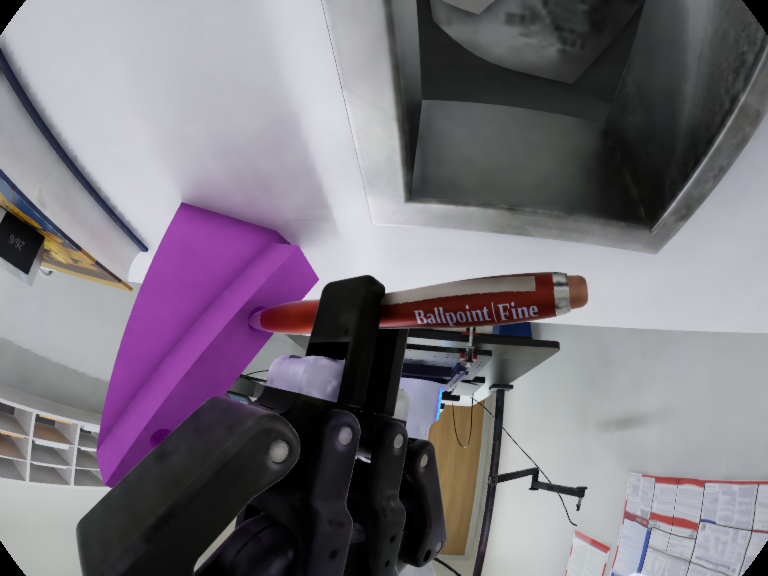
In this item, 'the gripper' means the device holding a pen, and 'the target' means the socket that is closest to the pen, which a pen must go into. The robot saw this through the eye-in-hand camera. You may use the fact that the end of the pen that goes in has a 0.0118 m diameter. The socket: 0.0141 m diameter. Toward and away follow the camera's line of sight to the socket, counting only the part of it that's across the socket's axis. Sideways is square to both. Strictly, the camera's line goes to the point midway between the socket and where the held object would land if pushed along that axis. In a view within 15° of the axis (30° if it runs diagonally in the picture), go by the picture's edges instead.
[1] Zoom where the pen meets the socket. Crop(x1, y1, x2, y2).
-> crop(190, 270, 320, 400)
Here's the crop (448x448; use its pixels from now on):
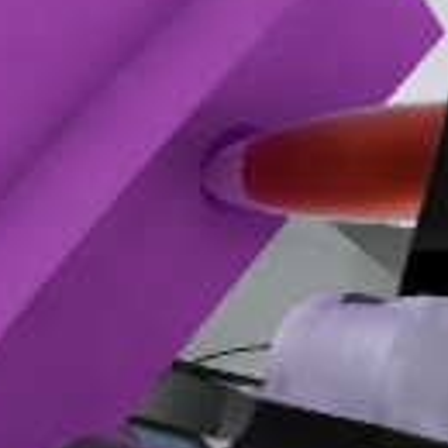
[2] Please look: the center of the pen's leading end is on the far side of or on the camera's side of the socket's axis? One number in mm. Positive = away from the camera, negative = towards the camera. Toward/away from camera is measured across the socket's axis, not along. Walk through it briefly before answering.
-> Leading end at (210, 176), socket at (241, 172)
Gap along the axis ≈ 1.7 mm
Pushed straight in, it lands at (204, 173)
Its miss has a component of 33.5 px towards the camera
Scale that way ≈ 5.87 px/mm
Offset = 33.5 / 5.87 = 5.7 mm
Final answer: -5.7
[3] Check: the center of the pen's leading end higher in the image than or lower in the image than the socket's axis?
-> Lower
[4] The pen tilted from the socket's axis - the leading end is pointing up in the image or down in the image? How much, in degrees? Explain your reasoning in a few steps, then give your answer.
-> Leading end at (210, 176)
30 mm back along its center line: (343, 168)
If it were straight, that would be at (336, 234)
The difference has a component of 63.6 px up in the image
At about 8.49 px/mm, that's 63.6 / 8.49 = 7.5 mm
Its rear end leans asin(7.5 / 30) = 14° that way, so its leading end points down in the image
Final answer: Down, 14 degrees
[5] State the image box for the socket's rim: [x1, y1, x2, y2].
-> [198, 123, 282, 219]
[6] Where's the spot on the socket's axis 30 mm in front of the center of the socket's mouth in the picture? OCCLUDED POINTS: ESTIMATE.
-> (368, 227)
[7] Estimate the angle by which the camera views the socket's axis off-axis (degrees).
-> 34 degrees
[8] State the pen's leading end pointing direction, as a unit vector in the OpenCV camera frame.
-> [-0.82, 0.11, 0.56]
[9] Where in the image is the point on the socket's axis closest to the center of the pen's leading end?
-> (247, 175)
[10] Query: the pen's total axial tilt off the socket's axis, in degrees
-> 15 degrees
